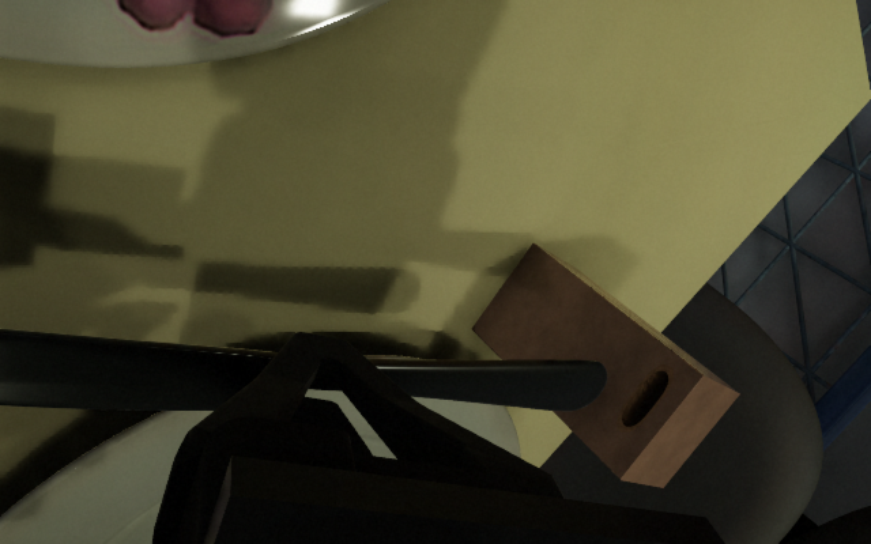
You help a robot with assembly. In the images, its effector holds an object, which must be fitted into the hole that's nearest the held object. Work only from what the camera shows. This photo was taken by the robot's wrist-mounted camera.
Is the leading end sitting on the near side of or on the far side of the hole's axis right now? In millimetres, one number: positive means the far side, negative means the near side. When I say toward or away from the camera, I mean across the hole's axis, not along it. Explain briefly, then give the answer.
Leading end at (603, 387), hole at (644, 398)
Gap along the axis ≈ 25.0 mm
Pushed straight in, it lands at (635, 399)
Its miss has a component of 9.0 px to the far side
Scale that way ≈ 2.6 px/mm
Offset = 9.0 / 2.6 = 3.5 mm
Final answer: +3.5
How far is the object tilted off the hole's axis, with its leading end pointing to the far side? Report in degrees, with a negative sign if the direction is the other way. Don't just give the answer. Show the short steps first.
Leading end at (603, 387)
50 mm back along its center line: (487, 382)
If it were straight, that would be at (521, 356)
The difference has a component of 27.9 px to the far side
At about 2.74 px/mm, that's 27.9 / 2.74 = 10.2 mm
Its back end leans asin(10.2 / 50) = 12° that way, so its leading end points to the near side
Final answer: -12
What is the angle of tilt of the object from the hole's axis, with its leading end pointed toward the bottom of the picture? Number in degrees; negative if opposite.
-13
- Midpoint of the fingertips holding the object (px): (314, 371)
